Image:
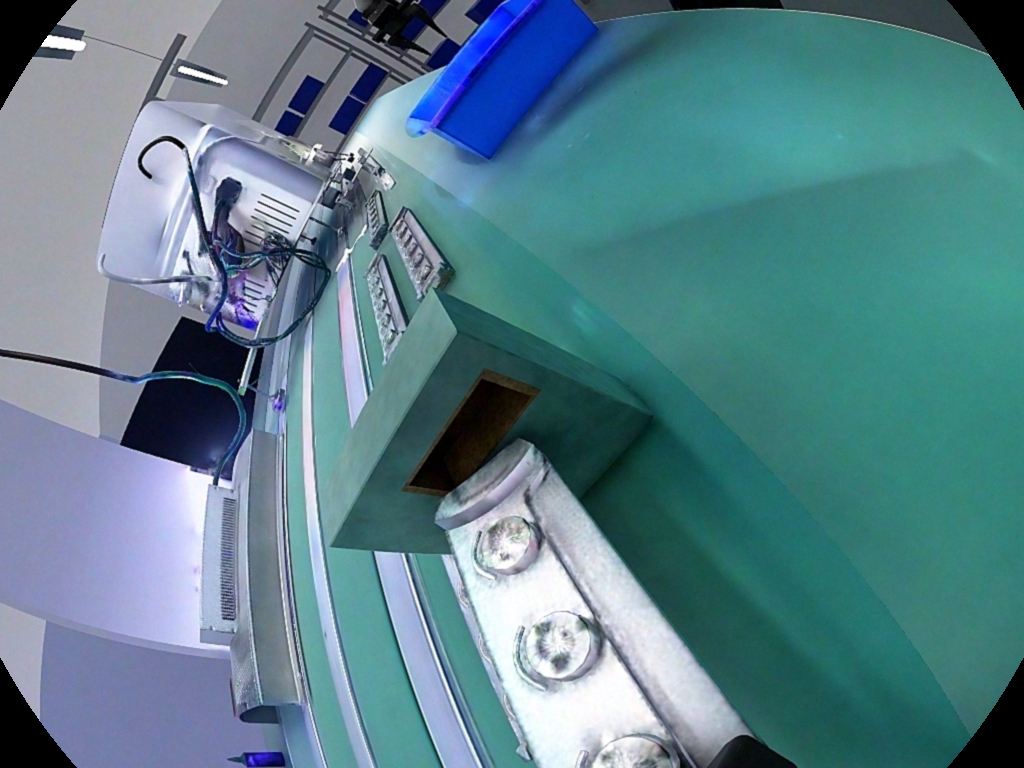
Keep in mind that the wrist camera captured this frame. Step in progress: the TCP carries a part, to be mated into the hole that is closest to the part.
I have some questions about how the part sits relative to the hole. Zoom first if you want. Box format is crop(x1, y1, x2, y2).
crop(210, 188, 790, 768)
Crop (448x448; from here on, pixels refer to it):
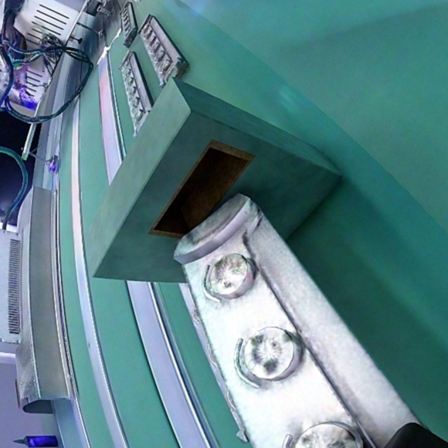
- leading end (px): (214, 226)
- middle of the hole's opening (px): (199, 196)
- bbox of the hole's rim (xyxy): [153, 147, 248, 235]
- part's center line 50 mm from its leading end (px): (266, 324)
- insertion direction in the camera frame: [-0.39, -0.59, 0.71]
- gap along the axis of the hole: 5.5 mm
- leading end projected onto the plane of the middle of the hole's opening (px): (210, 217)
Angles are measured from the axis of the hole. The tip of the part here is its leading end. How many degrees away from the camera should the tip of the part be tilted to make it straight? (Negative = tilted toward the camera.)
-13°
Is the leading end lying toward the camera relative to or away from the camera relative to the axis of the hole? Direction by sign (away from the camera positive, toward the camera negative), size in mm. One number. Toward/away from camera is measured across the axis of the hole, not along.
+15.0
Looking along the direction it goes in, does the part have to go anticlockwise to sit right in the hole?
Yes
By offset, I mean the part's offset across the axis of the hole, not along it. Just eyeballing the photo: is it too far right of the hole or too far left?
It's too far right.
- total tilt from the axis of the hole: 13°
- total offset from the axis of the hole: 15.0 mm
